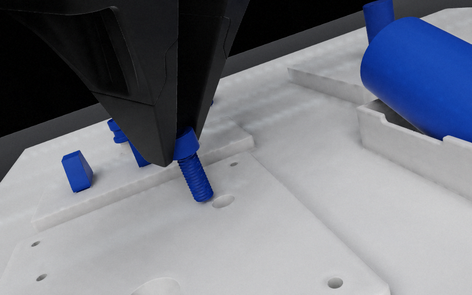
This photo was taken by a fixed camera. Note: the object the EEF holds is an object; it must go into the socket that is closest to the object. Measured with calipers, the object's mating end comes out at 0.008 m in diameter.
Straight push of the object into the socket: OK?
Not yet. Tilt the object's rear end 3° to the right, pivoting on its lower end. Shift the object 6.3 mm to the right and 6.3 mm toward the viewer. Then push it straight in.
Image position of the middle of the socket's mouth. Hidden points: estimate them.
(223, 201)
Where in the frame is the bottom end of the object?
(204, 196)
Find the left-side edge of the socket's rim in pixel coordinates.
(212, 205)
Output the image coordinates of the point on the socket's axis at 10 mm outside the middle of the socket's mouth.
(215, 178)
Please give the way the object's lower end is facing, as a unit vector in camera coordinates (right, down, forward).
[0.33, 0.87, 0.38]
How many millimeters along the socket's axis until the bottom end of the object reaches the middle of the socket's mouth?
1.6 mm
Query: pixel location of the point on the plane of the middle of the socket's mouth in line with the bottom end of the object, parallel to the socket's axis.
(205, 199)
